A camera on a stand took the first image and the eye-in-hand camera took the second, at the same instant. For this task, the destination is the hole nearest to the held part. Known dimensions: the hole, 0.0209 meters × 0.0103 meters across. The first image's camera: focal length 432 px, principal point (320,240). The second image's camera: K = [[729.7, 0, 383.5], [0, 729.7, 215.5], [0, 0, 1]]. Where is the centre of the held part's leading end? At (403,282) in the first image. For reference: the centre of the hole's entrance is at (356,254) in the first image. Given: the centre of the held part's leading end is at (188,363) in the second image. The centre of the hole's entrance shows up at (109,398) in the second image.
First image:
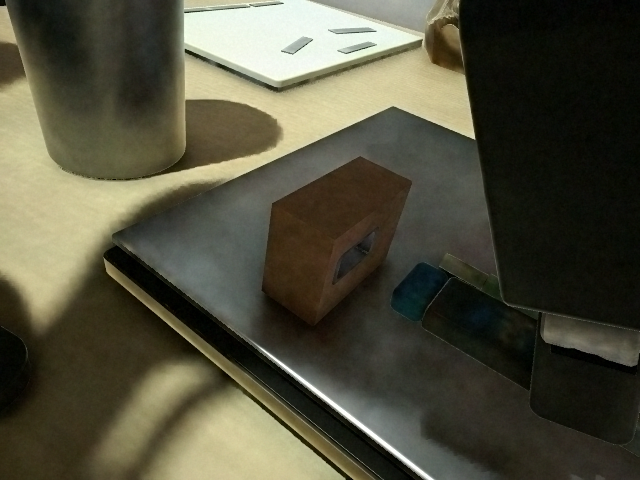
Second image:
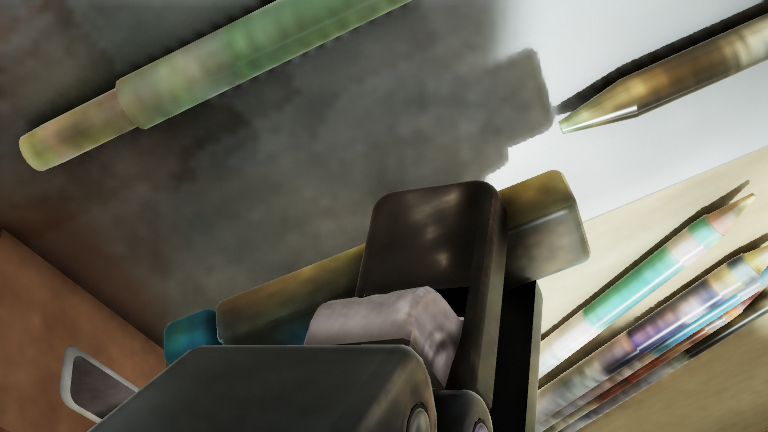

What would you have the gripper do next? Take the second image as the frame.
Turn the held part 4 deg clockwise, as seen from its rear end. Then slide it straight in.
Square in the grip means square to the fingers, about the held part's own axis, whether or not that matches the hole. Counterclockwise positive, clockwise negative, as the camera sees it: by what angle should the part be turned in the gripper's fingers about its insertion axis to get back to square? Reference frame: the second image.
-9°
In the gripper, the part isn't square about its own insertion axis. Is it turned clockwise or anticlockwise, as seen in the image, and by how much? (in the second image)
anticlockwise, 9°
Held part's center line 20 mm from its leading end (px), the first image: (462,315)
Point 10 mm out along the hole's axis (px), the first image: (382,270)
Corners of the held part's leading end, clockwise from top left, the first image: (420,257), (414,275), (385,308), (391,289)
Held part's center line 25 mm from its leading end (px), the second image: (308,317)
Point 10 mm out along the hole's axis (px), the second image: (154,379)
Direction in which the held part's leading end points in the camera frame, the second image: [-0.91, 0.37, 0.17]
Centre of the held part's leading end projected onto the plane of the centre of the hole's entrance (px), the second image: (108,397)
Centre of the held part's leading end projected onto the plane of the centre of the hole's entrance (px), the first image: (356,254)
